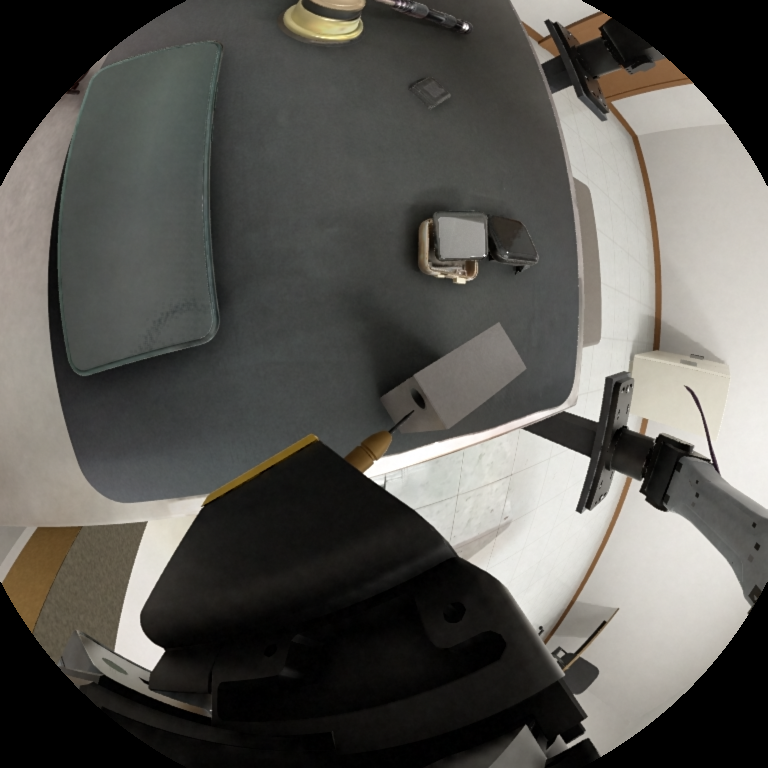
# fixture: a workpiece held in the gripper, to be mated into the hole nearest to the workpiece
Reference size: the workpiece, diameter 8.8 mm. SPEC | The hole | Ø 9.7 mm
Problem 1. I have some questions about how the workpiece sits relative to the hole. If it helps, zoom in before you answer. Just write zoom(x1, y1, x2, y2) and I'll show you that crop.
zoom(350, 380, 470, 500)
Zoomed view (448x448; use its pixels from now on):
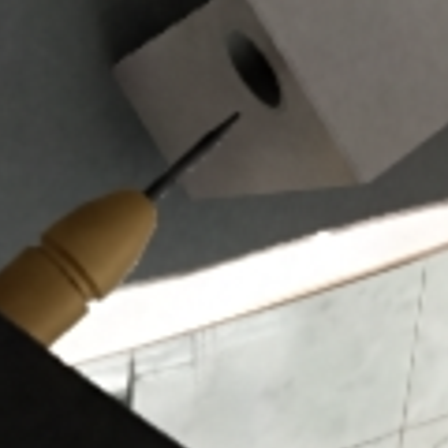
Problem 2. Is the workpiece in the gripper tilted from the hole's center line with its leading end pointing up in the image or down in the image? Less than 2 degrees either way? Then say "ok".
Up
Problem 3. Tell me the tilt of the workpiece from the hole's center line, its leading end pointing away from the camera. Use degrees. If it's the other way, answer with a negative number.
5
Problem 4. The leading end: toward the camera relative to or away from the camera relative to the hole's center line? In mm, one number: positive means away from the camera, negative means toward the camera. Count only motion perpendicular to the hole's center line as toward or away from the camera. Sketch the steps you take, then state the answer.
Leading end at [239, 113], hole at [252, 68]
Gap along the axis ≈ 4.9 mm
Pushed straight in, it lands at [276, 89]
Its miss has a component of 8.6 px toward the camera
Scale that way ≈ 3.38 px/mm
Offset = 8.6 / 3.38 = 2.5 mm
Answer: -2.5
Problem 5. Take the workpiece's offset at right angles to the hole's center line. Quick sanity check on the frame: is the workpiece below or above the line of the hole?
Below
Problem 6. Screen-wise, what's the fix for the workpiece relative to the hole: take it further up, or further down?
Take it further up on the screen.
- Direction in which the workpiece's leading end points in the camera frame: [0.71, -0.59, 0.38]
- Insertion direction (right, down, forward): [0.82, -0.49, 0.28]
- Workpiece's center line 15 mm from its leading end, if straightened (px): [117, 192]
